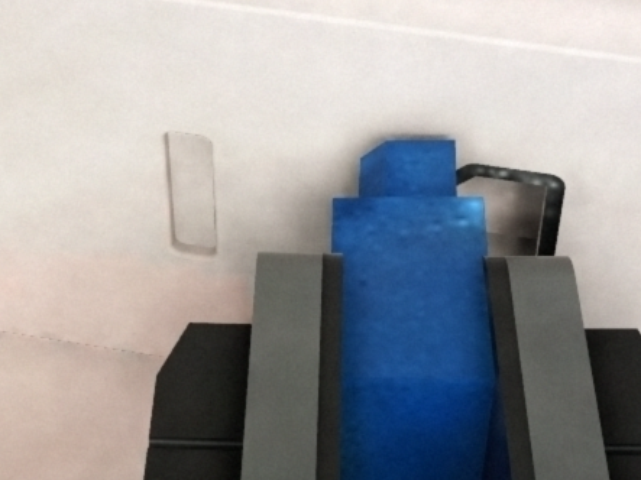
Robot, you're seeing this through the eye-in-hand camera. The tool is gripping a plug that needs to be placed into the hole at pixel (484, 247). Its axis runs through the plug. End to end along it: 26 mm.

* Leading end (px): (403, 205)
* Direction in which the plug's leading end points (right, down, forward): [0.00, -0.65, 0.76]

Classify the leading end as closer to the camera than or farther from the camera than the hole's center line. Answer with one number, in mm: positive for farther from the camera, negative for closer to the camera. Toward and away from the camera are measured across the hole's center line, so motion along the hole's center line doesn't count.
-6.5

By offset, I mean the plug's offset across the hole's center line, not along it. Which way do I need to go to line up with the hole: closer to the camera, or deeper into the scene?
Deeper into the scene.
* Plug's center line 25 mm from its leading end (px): (411, 447)

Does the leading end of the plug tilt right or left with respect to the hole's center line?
Left

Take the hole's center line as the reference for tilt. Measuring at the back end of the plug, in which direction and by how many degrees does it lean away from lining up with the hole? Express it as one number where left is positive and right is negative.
-10°

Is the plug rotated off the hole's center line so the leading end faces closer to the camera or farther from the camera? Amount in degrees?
Farther, 1 degree
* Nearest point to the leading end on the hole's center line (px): (481, 268)
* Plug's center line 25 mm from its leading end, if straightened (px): (356, 443)
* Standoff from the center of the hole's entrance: 2.6 mm
